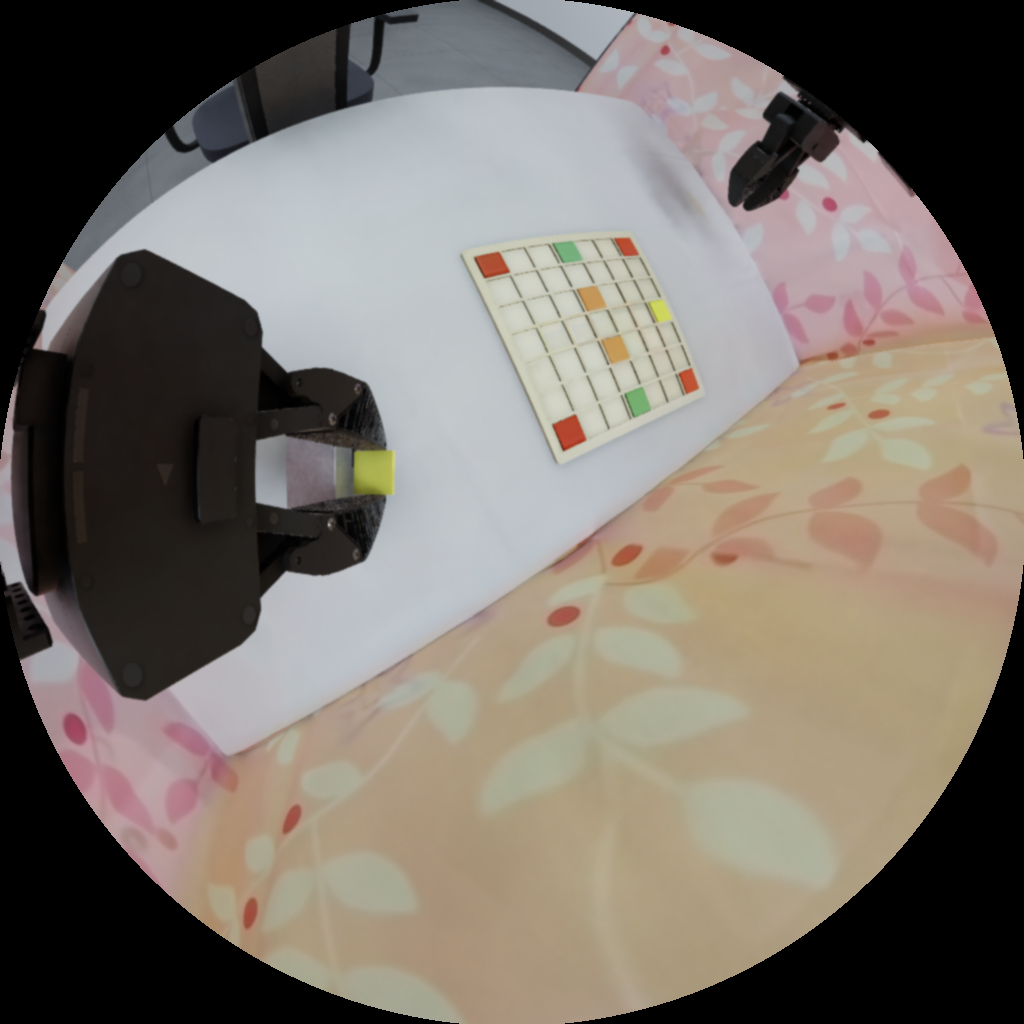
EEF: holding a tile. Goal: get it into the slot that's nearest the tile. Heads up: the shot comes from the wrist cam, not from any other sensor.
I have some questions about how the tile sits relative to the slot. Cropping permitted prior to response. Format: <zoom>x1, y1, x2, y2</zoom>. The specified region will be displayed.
<zoom>270, 390, 450, 570</zoom>
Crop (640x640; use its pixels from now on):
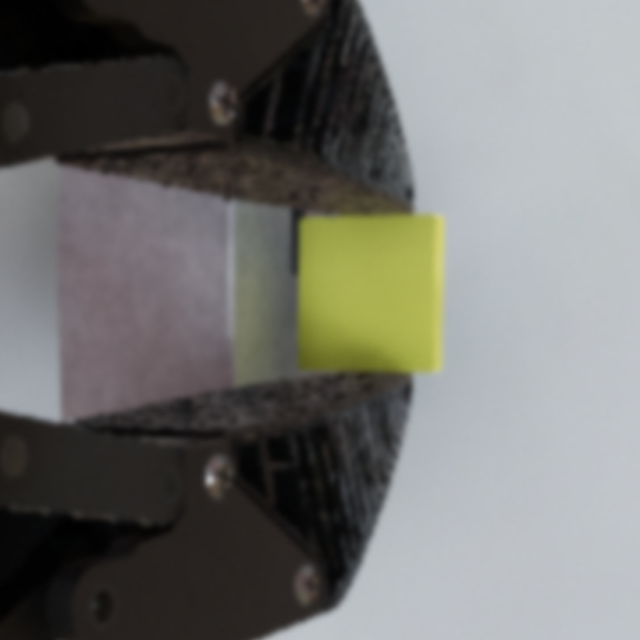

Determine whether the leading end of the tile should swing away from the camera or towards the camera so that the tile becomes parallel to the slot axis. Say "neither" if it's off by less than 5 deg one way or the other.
neither

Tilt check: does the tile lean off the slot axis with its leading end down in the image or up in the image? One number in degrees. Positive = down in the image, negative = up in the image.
-1

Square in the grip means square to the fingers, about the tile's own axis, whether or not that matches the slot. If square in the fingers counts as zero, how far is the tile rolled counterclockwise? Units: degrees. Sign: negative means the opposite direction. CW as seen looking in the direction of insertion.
-1

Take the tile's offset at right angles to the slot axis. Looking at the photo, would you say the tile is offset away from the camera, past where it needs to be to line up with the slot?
No

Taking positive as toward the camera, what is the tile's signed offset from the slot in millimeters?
+6 mm

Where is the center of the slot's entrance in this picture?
[298, 198]

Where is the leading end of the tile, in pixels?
[303, 294]

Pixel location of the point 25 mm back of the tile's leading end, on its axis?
[437, 293]

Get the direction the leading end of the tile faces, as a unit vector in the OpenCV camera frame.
[-1.00, -0.03, 0.08]

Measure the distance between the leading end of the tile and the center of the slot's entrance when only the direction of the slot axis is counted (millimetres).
4 mm

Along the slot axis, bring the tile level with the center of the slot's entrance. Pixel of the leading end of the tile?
[283, 294]

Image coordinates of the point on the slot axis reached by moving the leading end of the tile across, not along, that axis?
[318, 197]

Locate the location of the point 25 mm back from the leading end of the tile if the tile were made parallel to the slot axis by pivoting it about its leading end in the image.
[438, 290]

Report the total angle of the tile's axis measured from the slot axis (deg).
1 deg
